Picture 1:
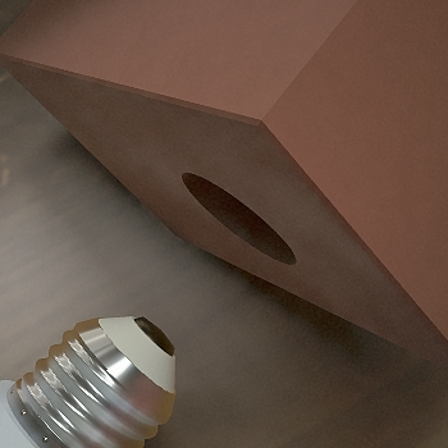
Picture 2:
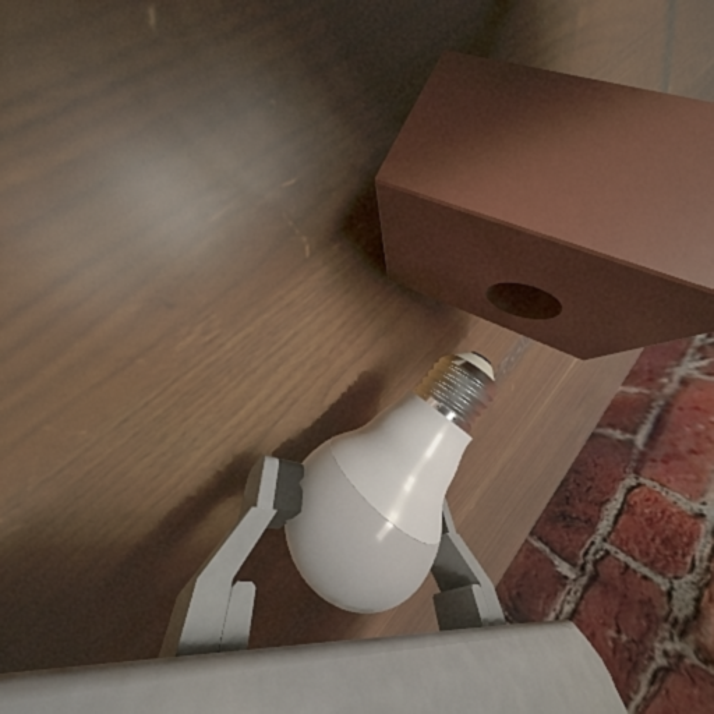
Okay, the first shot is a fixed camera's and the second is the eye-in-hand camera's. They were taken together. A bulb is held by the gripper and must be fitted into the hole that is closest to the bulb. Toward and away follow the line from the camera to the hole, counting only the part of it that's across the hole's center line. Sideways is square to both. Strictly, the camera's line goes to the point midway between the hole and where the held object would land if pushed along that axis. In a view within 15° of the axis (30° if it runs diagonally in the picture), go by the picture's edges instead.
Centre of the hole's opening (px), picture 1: (238, 219)
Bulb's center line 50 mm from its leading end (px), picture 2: (403, 456)

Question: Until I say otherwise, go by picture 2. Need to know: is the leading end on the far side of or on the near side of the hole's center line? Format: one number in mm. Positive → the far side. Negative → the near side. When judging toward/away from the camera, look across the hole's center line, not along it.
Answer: 3.5

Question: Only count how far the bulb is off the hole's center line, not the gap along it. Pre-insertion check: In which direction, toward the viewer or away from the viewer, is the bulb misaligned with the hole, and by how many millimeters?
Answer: Away from the viewer, 3.5 mm
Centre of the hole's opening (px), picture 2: (521, 302)
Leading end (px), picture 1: (161, 329)

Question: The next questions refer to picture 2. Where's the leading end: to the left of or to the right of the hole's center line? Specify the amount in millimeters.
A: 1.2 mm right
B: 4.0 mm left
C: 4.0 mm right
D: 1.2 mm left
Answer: B

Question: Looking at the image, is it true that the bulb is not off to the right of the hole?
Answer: Yes
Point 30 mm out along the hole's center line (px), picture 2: (487, 372)
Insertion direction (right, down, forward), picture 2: [0.46, -0.89, 0.06]

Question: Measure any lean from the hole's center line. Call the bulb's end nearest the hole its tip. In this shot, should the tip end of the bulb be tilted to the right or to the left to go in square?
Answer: It should be tilted to the left.

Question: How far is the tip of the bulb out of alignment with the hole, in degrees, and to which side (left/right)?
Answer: 11 degrees, right
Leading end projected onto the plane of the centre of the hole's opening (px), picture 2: (508, 302)
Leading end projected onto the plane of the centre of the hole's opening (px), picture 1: (240, 228)
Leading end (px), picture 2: (482, 356)
